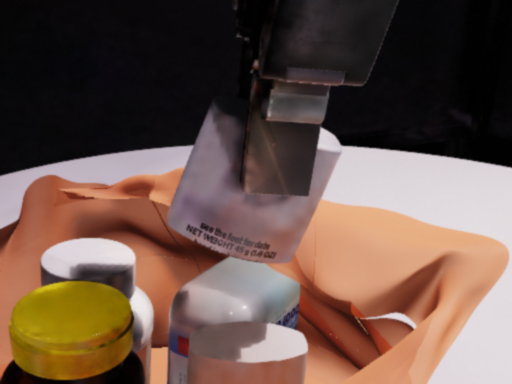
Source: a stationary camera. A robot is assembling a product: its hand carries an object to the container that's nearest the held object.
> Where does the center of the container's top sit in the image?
(248, 340)
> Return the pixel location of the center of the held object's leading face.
(230, 234)
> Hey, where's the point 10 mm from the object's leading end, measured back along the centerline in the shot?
(240, 211)
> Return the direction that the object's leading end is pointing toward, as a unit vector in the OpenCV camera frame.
[-0.37, 0.84, 0.39]
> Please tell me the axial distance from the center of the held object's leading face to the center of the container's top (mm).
30.6 mm
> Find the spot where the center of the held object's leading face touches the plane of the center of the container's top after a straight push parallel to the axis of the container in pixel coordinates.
(225, 310)
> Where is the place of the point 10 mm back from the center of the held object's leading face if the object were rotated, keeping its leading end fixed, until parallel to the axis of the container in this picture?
(232, 208)
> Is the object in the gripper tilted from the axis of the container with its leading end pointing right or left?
Left
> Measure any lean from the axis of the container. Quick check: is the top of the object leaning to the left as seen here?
No.
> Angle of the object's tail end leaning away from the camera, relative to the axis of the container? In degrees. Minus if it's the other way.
-4
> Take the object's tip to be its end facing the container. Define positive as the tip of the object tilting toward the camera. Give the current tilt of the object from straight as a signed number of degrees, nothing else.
-4
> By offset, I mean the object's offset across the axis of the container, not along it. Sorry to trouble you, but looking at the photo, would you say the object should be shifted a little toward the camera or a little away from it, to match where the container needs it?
toward
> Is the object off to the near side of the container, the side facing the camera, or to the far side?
far
